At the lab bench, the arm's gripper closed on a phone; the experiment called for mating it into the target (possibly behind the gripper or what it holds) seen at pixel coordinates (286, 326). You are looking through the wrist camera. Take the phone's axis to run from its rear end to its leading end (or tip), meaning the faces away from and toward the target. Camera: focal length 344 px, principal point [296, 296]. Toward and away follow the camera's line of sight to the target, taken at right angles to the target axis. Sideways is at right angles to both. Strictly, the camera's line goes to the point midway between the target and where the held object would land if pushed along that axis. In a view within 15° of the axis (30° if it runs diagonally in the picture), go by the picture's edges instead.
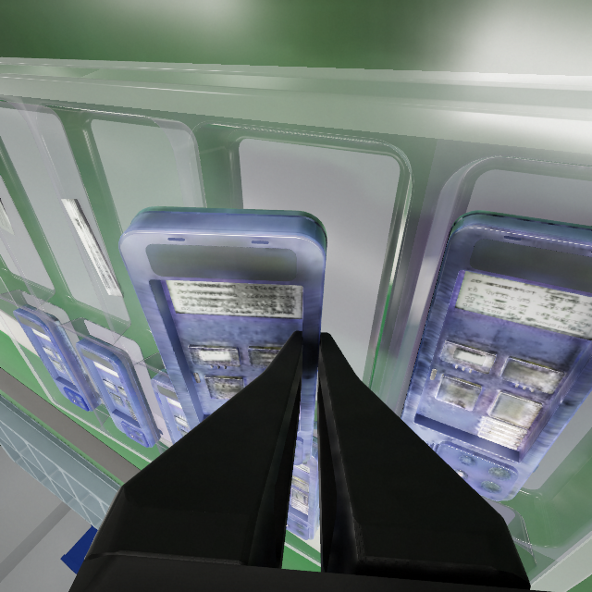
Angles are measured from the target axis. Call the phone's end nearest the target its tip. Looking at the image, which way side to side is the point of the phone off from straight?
Left
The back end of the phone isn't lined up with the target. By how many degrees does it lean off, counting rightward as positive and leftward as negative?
+23°
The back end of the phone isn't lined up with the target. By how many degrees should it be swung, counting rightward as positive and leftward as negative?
-23°
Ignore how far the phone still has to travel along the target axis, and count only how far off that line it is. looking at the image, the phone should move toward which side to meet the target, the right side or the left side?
the right side
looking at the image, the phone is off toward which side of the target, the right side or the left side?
the left side
